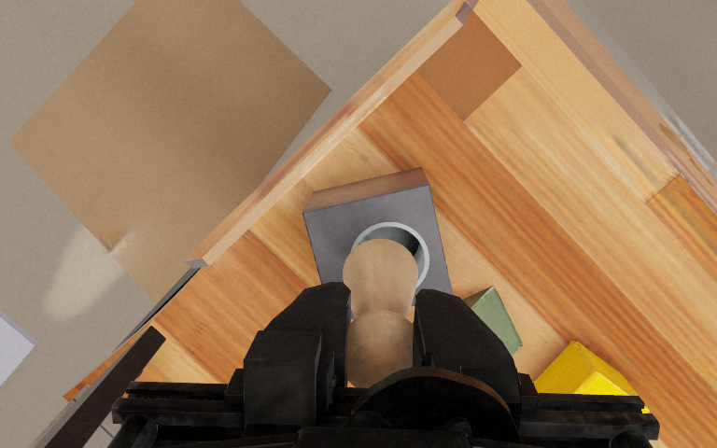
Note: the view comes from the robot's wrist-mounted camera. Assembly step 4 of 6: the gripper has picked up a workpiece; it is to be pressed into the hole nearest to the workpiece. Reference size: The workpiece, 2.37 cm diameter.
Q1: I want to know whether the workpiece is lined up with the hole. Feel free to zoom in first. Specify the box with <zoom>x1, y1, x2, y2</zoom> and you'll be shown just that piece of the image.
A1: <zoom>250, 190, 480, 420</zoom>
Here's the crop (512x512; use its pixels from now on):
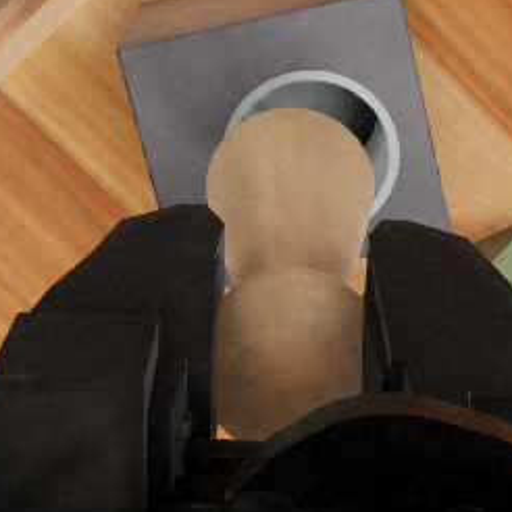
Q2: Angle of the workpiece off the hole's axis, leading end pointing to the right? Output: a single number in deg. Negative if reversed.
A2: 0
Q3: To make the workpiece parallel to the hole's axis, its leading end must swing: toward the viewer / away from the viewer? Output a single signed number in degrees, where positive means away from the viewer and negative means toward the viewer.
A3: 3
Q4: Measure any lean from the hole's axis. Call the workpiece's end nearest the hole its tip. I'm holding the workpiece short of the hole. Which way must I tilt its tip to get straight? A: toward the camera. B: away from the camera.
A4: B
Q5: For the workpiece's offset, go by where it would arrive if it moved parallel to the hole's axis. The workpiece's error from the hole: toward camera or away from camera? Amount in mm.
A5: Toward camera, 2.4 mm.
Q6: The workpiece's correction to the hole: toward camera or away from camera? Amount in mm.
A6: Away from camera, 2.4 mm.
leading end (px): (290, 186)
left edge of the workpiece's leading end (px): (206, 189)
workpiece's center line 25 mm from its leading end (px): (291, 260)
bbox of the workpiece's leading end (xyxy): [206, 107, 373, 263]
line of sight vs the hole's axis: 17°
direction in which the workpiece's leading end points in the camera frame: [0.03, -0.29, 0.96]
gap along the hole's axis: 21.7 mm
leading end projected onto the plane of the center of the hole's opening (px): (289, 142)
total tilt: 3°
